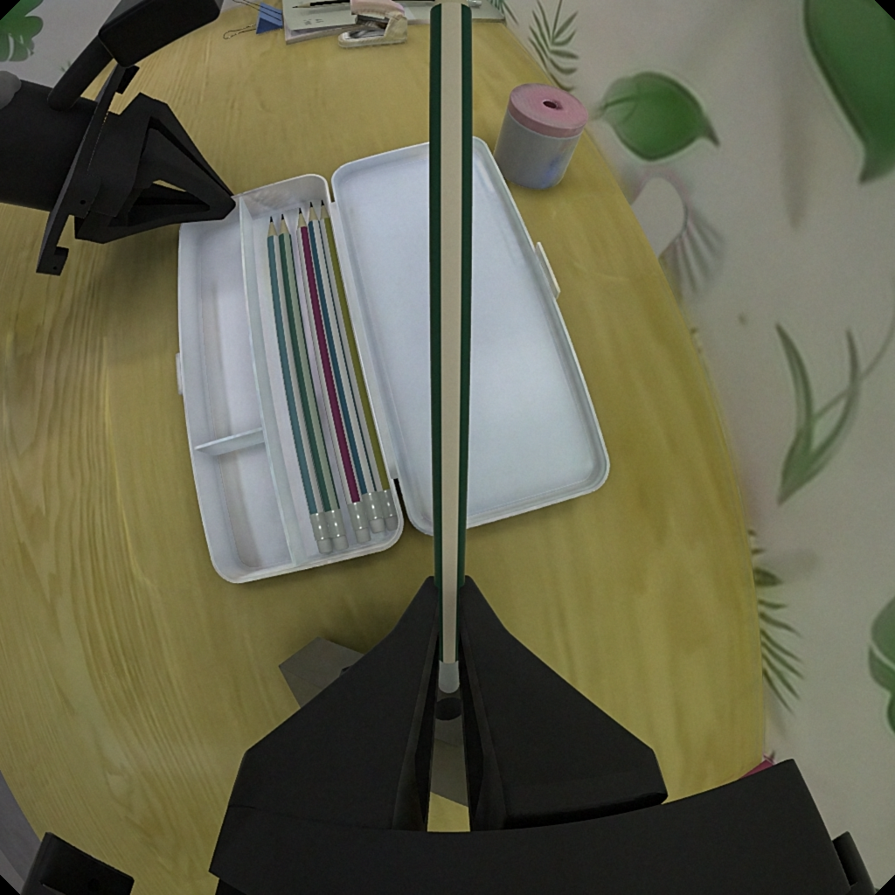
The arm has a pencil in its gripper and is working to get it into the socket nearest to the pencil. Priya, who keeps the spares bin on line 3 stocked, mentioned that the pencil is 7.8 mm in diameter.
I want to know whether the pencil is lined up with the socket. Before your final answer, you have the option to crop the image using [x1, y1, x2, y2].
[350, 610, 500, 760]
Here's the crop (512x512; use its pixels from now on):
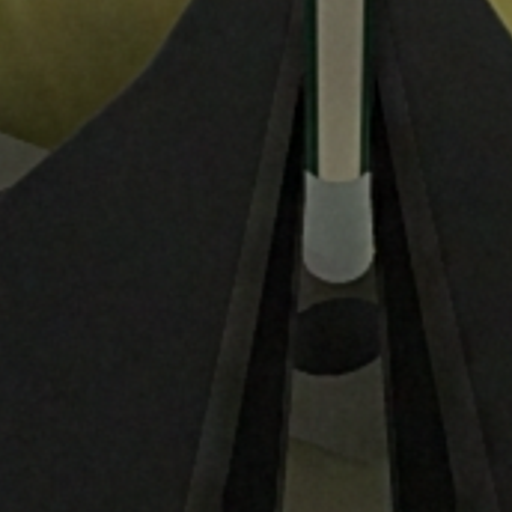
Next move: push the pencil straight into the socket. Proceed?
No. Swing the pencil's rear end 8.5° left and 16.4° away from the camera, pivoting on its leading end. Move the pencil 2.3 mm left and 8.7 mm toward the camera. Then push it straight in.
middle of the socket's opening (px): (336, 336)
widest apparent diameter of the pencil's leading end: 69 px
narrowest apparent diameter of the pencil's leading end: 55 px
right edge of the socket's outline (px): (391, 320)
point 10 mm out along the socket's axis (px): (312, 262)
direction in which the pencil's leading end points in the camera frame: [0.00, 0.90, 0.44]
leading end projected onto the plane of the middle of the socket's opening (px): (341, 269)
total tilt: 18.4°
